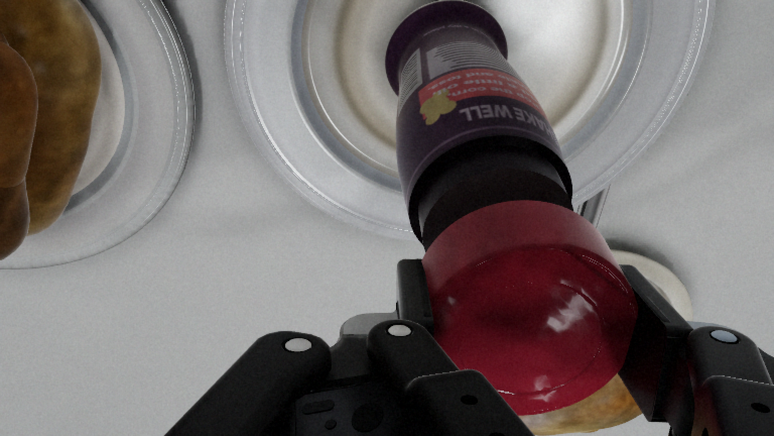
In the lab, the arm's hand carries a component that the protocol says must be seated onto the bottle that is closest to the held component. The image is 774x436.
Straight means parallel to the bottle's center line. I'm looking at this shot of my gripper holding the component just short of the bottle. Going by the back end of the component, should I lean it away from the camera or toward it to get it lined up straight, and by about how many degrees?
Away from the camera, 10°
